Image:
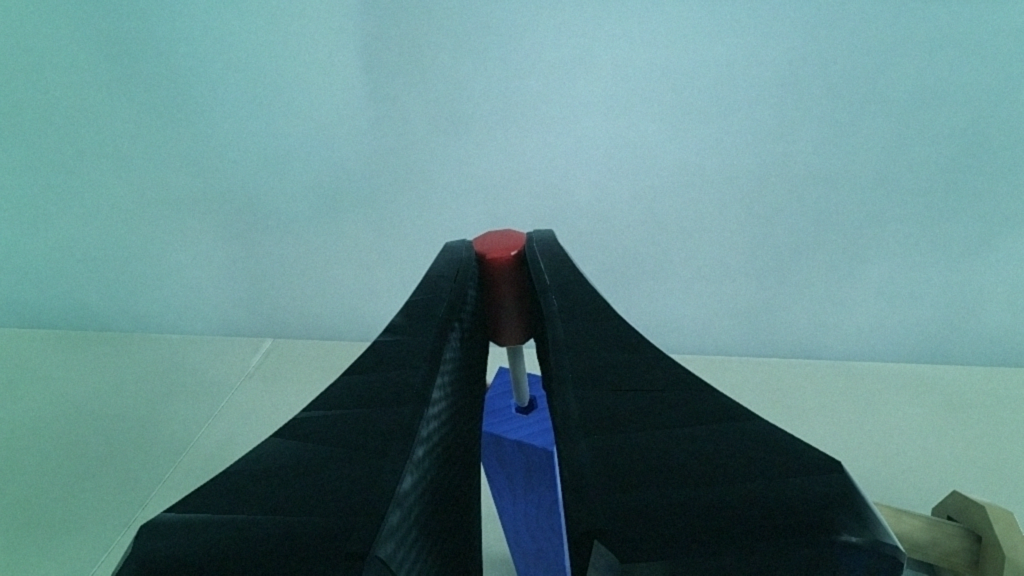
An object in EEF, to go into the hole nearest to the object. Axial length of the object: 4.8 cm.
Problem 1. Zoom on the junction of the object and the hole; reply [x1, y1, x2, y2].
[420, 290, 580, 450]
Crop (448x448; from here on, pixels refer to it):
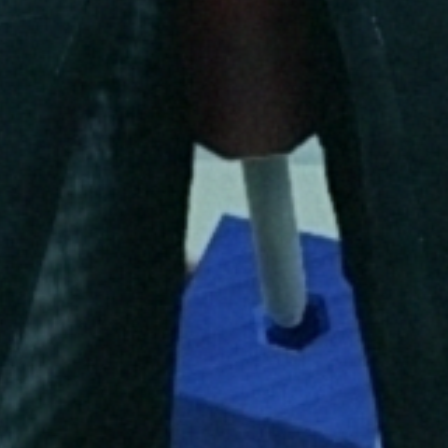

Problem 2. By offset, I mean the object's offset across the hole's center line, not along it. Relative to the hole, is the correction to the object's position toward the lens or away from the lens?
Away from the lens

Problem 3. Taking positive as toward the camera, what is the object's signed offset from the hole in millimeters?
+3.4 mm

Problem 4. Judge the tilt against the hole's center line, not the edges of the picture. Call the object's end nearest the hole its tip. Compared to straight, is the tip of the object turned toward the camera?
Yes

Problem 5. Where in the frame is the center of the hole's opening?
(292, 319)

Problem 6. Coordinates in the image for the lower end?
(288, 321)

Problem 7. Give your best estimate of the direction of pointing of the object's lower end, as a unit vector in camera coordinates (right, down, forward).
[0.12, 0.86, 0.50]

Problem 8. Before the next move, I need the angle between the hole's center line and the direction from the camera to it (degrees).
35°

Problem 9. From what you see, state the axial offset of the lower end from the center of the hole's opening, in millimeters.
4.8 mm

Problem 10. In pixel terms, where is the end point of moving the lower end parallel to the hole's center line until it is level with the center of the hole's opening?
(293, 349)

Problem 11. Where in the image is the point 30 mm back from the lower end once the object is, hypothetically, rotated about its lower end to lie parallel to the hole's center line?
(251, 97)
